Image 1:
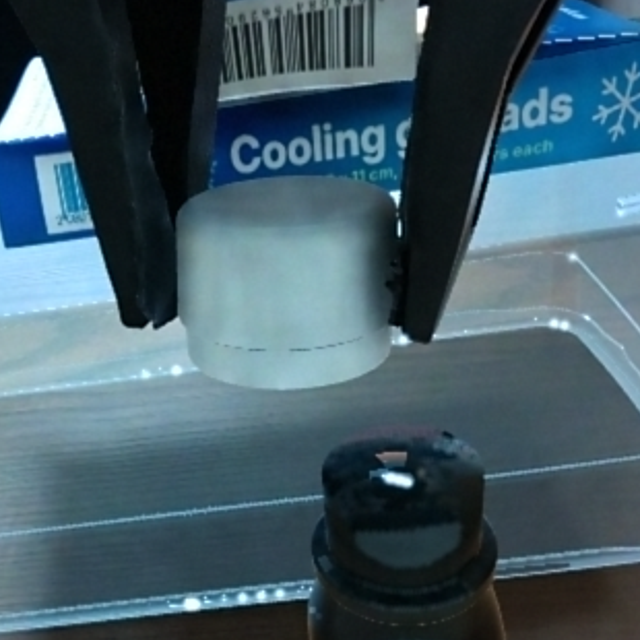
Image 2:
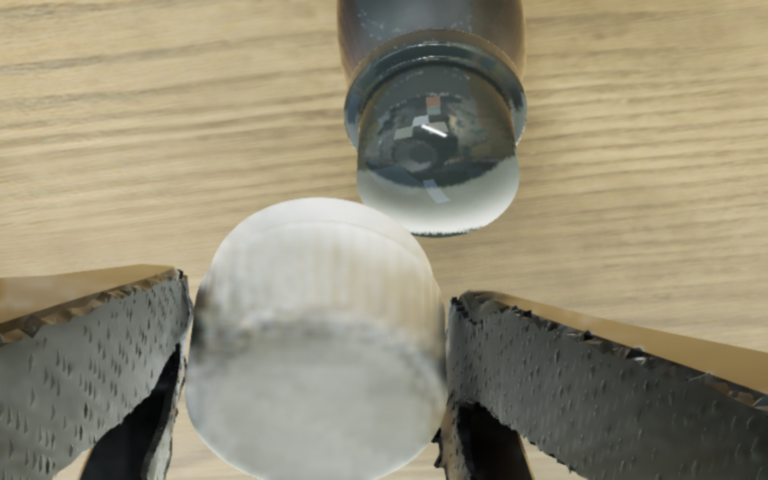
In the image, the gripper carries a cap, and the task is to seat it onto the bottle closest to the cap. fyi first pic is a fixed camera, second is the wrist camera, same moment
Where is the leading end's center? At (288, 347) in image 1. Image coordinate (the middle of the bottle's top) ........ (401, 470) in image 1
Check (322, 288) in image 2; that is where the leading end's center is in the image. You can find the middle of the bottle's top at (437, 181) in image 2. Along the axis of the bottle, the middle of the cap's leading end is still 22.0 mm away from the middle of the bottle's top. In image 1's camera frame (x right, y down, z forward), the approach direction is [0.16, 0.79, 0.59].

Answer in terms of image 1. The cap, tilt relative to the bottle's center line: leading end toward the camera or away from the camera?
toward
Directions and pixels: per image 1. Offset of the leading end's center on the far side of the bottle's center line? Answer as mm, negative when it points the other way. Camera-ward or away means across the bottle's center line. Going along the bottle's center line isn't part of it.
2.5
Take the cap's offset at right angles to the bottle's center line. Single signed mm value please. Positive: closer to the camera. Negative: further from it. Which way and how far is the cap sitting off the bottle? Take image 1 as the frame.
-2.5
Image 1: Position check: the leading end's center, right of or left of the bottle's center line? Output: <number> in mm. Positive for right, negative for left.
-15.5
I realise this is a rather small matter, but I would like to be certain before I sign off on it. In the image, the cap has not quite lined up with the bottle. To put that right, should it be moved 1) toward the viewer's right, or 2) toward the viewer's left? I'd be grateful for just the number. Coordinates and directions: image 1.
1
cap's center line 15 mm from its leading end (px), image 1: (285, 245)
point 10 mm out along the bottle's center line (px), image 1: (400, 418)
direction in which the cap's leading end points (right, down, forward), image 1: [0.09, 0.88, 0.47]
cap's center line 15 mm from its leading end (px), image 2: (318, 371)
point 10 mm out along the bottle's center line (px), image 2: (439, 230)
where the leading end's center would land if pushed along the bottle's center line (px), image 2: (331, 174)
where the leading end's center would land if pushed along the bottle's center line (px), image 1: (299, 465)
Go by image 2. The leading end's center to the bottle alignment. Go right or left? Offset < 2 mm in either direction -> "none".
right
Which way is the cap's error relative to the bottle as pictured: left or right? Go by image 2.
Left
